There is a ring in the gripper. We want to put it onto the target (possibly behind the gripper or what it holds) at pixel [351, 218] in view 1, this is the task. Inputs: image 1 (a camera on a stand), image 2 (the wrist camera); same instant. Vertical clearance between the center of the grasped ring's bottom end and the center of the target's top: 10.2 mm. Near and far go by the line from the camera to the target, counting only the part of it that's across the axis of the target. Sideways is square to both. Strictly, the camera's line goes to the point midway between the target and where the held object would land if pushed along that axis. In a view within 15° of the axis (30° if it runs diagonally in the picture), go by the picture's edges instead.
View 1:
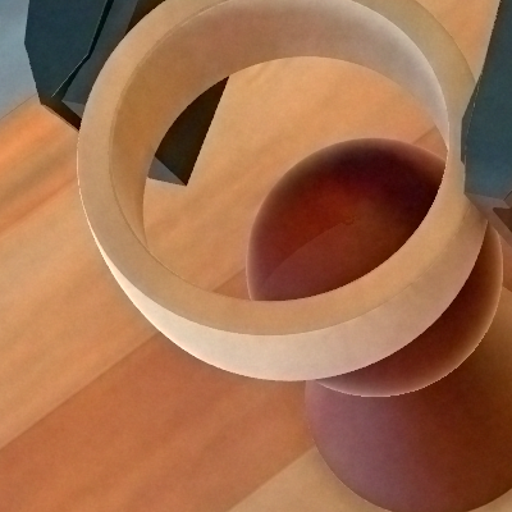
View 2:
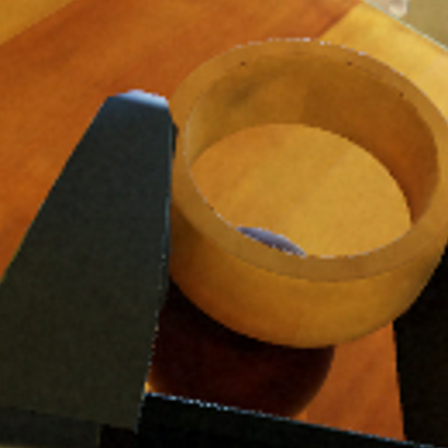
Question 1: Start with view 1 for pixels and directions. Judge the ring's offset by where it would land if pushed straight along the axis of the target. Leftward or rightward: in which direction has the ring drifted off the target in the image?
Leftward
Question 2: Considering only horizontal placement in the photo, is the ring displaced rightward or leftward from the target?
It's displaced leftward.
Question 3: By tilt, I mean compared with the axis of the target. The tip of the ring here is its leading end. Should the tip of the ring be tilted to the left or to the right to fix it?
The tip should be tilted to the right.
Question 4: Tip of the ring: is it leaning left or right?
Left.
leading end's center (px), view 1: [298, 197]
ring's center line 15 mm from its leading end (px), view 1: [278, 140]
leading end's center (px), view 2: [295, 215]
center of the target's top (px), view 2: [258, 269]
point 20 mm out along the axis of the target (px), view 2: [285, 182]
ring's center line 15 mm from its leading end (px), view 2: [312, 147]
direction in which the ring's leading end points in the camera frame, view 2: [-0.16, 0.74, 0.66]
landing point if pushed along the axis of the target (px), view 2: [281, 257]
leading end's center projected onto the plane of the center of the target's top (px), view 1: [315, 231]
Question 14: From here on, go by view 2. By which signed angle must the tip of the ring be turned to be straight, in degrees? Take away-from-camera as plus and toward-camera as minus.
-2.6°
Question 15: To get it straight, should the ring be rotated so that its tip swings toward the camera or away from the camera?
Toward the camera
